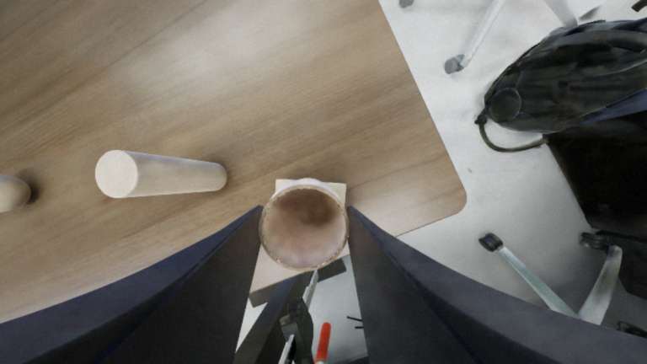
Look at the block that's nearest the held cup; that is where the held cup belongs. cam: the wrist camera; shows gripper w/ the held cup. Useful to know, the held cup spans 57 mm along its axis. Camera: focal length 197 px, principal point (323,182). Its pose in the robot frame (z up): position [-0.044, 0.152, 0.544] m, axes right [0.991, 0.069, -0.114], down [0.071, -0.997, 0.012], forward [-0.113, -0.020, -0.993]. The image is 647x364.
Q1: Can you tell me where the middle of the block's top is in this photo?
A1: (309,198)

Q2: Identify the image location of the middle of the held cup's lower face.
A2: (307,203)

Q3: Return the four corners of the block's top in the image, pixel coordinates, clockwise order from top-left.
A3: (275,178), (346,184), (344,219), (273,212)

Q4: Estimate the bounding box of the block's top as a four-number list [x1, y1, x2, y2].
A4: [273, 178, 346, 219]

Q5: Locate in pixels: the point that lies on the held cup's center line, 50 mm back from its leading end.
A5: (305,224)

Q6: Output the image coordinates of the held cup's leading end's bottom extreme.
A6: (307,228)

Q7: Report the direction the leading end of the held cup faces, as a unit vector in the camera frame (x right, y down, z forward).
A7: [-0.05, -0.12, 0.99]

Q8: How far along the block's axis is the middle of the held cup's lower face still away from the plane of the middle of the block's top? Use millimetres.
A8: Hard to tell when looking along the axis: about 0 to 12 mm. A side view would help.

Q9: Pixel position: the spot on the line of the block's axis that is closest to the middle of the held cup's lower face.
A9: (306,199)

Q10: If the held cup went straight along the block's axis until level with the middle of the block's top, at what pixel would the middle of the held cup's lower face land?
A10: (309,202)

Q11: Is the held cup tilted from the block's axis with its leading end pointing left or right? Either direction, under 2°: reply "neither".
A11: Left

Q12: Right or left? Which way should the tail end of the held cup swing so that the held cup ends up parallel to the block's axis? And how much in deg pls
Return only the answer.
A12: Left, 10°

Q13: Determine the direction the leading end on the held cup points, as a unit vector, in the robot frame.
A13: [-0.17, 0.10, -0.98]

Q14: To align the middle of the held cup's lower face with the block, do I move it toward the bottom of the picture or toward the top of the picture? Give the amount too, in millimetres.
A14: Up, 3 mm

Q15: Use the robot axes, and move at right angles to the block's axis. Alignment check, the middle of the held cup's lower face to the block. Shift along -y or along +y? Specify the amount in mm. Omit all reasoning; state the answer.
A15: +y, 3 mm

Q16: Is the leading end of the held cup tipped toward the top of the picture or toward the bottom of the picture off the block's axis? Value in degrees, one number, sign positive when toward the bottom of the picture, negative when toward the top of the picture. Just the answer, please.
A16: -6

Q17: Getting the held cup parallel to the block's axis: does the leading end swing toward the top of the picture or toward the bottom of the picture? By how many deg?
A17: Down, 6°
